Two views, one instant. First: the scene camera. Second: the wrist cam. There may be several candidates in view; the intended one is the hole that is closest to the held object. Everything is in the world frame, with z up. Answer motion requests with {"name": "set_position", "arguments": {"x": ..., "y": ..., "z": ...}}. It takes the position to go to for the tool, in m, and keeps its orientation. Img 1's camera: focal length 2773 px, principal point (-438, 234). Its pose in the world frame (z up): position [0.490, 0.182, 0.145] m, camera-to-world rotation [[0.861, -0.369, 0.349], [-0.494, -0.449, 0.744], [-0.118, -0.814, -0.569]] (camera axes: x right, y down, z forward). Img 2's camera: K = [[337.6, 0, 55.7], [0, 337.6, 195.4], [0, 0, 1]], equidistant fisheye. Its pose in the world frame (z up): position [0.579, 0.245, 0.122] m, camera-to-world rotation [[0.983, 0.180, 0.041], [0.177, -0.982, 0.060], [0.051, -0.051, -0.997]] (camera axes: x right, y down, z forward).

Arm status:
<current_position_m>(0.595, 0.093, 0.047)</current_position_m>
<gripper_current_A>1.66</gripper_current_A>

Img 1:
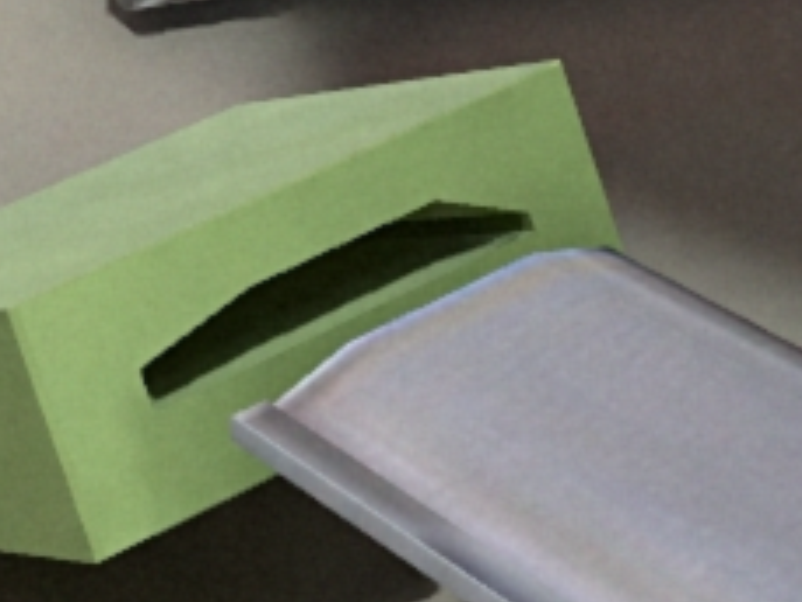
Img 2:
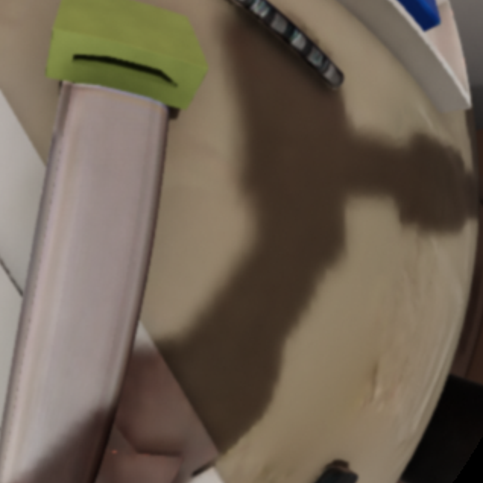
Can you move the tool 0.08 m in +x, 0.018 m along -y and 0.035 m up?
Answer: {"name": "set_position", "arguments": {"x": 0.675, "y": 0.075, "z": 0.082}}
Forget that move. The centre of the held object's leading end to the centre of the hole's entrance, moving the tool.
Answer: {"name": "set_position", "arguments": {"x": 0.597, "y": 0.103, "z": 0.043}}
